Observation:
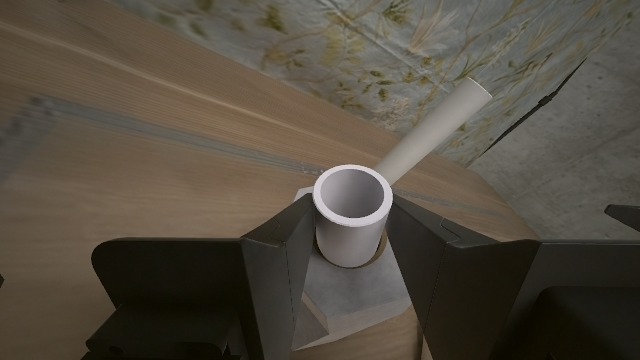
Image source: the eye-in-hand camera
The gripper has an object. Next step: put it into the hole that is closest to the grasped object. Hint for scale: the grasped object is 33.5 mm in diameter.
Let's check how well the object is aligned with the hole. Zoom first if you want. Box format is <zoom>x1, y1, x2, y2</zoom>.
<zoom>280, 180, 430, 330</zoom>
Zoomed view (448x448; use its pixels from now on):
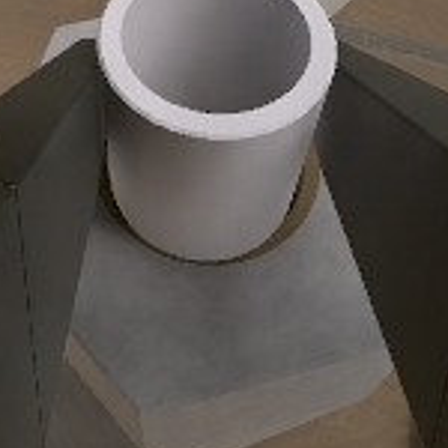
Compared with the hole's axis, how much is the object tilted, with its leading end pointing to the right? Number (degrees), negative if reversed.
-1
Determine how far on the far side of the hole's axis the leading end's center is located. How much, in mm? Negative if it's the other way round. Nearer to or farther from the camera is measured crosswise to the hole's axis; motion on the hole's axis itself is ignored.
-6
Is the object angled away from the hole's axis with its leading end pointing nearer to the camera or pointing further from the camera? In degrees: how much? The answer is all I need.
0°
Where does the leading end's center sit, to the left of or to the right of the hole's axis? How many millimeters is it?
1 mm left
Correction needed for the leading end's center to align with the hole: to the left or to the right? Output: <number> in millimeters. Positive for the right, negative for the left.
1
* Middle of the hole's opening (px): x=204, y=151
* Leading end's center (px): x=200, y=171
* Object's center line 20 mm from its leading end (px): x=206, y=113
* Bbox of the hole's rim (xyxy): [106, 72, 305, 249]
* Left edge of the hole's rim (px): x=107, y=142
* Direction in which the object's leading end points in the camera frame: [0.04, 0.67, 0.74]
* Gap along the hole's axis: 3 mm
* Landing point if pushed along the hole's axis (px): x=200, y=178
